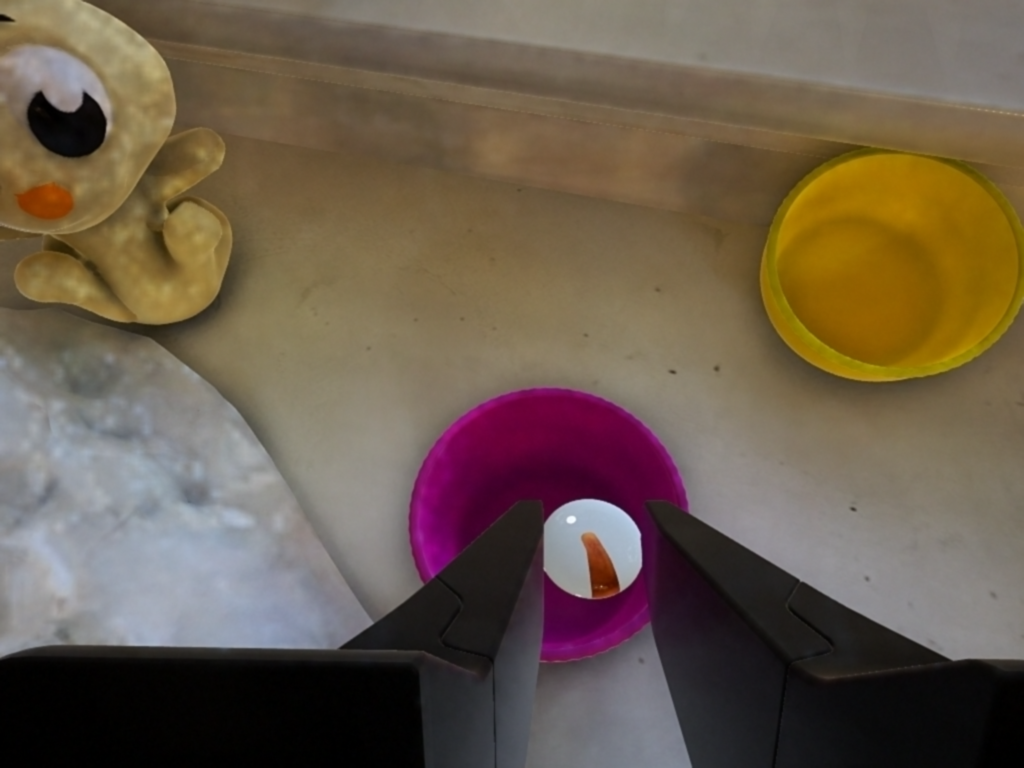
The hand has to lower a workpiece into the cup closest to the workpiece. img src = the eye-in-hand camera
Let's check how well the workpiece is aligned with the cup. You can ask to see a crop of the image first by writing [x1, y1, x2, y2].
[300, 148, 920, 768]
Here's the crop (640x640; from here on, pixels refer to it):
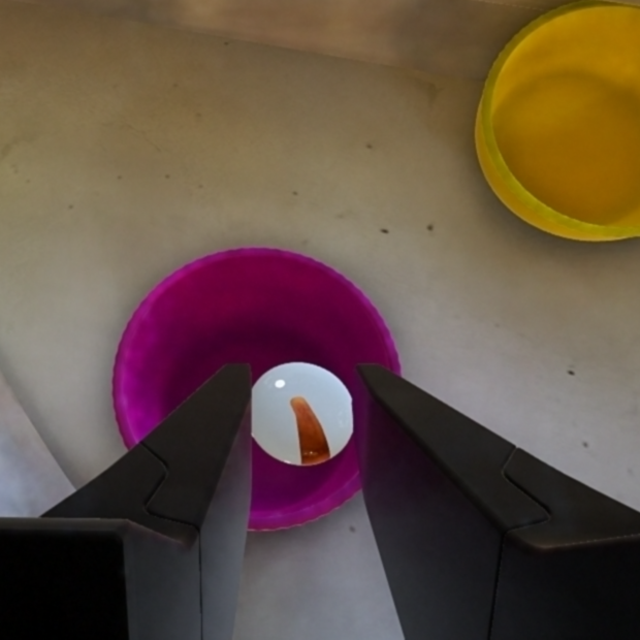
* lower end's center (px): [299, 420]
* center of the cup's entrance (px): [255, 372]
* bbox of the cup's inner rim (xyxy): [123, 254, 391, 516]
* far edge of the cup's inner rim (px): [268, 254]
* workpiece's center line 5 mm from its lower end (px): [301, 405]
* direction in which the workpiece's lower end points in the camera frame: [0.03, 0.66, 0.75]
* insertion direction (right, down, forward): [0.05, 0.49, 0.87]
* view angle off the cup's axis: 18°
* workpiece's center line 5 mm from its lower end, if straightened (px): [301, 412]
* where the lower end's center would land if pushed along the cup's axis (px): [294, 443]

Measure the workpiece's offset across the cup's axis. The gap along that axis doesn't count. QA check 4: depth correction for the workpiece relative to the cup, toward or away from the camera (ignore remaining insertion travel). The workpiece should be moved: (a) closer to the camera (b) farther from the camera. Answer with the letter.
b

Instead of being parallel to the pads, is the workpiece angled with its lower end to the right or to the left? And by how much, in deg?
0°

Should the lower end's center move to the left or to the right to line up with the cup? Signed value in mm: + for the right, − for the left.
-9

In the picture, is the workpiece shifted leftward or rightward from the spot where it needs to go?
It's shifted rightward.

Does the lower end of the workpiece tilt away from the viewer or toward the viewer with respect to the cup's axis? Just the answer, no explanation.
toward

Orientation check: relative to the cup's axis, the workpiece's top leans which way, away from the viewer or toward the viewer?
away
